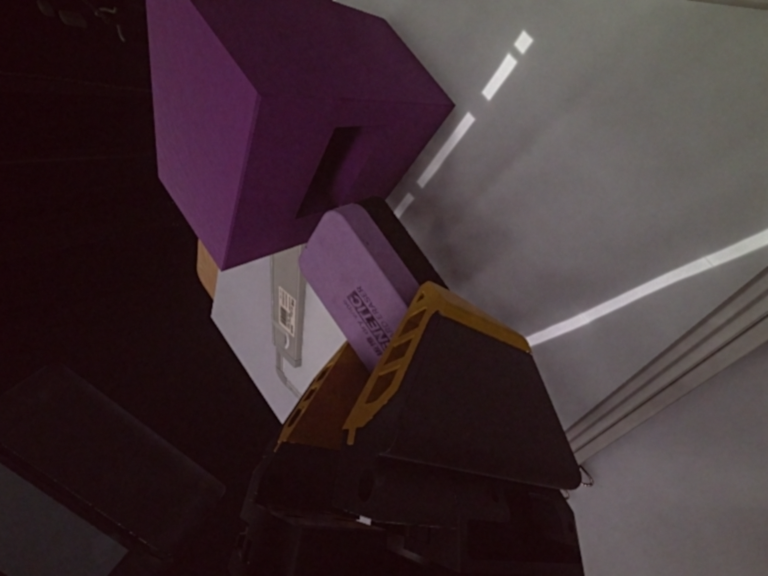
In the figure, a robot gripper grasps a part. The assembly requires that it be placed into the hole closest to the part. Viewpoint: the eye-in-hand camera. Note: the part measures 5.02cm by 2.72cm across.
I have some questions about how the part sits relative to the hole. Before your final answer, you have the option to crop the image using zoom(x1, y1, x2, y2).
zoom(190, 50, 520, 380)
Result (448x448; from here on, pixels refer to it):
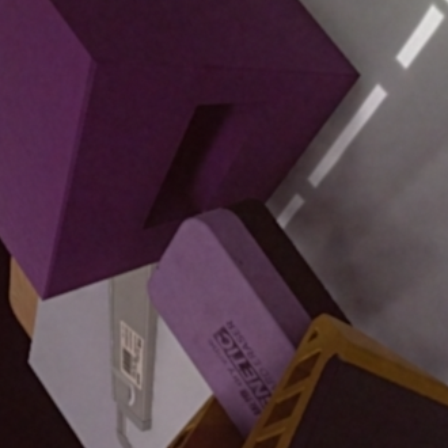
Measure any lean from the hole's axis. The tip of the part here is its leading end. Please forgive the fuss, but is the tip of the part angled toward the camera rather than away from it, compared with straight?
Yes
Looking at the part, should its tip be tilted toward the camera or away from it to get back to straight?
away
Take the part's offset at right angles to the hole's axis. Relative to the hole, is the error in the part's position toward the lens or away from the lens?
Away from the lens
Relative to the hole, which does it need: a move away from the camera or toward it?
toward
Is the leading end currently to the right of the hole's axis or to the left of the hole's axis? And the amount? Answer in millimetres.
15.8 mm left
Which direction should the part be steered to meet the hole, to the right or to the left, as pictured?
It should be steered to the right.
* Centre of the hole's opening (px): (200, 170)
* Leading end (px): (192, 239)
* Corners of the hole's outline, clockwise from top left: (197, 103), (268, 102), (202, 213), (141, 230)
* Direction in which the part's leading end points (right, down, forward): [-0.58, -0.81, 0.06]
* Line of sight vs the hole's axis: 63°
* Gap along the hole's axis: 12.5 mm
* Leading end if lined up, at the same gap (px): (222, 200)
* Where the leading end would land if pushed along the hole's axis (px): (172, 211)
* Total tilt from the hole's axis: 3°
